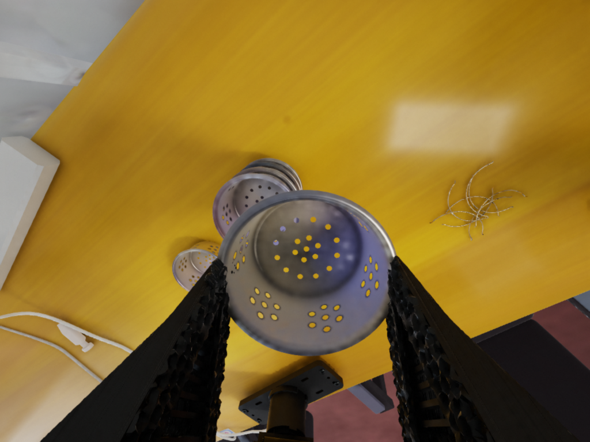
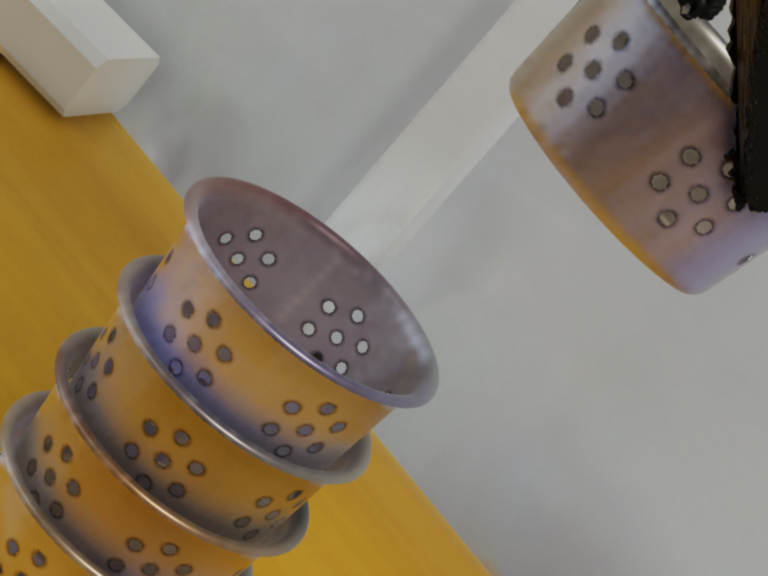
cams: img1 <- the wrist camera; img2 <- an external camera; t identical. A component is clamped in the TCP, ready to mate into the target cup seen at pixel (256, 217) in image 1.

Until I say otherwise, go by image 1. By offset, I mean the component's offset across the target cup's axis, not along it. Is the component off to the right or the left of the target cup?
It's off to the right.

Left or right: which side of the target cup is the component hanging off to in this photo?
right

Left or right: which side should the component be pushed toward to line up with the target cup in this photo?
left

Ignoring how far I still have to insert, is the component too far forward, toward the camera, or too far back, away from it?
It's too far forward.

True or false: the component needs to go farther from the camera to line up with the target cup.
True

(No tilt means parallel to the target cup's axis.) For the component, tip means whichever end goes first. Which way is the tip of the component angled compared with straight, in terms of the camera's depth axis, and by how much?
Away from the camera, 8°

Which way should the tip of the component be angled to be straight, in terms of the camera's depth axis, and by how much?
Toward the camera, 8°

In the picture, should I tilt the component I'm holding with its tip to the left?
Yes

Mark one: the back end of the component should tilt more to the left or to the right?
right

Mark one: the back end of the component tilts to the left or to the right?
left
